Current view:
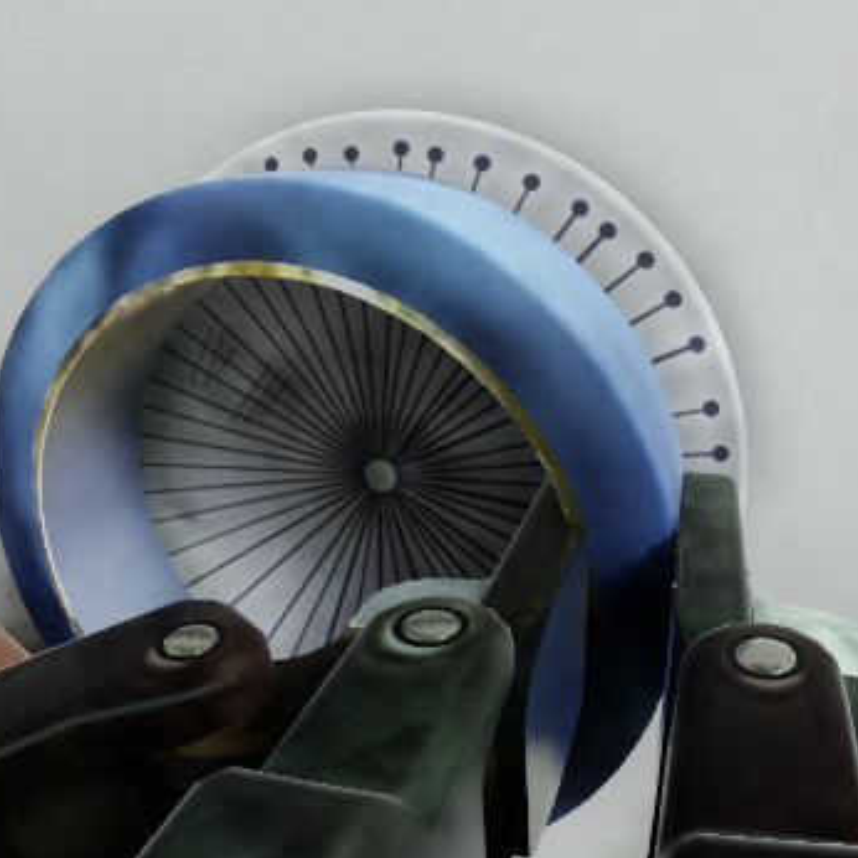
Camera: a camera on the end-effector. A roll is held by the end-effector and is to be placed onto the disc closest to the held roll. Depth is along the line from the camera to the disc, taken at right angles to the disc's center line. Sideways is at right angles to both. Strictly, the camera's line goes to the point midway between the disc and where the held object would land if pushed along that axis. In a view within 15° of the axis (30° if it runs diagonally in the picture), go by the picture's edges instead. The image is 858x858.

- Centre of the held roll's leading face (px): (348, 504)
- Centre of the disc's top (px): (378, 477)
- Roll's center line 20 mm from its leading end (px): (286, 571)
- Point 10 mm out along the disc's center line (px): (351, 501)
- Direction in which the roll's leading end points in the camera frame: [0.29, -0.48, 0.83]
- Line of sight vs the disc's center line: 29°
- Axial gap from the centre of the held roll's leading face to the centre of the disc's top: 3.3 mm
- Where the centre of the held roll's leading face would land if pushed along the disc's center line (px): (357, 496)
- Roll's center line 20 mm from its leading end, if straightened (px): (285, 562)
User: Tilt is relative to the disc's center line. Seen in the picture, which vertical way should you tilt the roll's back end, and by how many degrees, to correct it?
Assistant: Up, 3°
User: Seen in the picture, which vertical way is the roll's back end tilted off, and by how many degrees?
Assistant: Down, 3°
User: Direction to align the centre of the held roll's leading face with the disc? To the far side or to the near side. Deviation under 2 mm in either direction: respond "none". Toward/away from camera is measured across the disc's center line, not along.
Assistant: Near side
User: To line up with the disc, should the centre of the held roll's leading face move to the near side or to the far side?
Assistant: Near side
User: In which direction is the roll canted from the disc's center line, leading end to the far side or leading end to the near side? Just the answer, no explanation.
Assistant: Near side
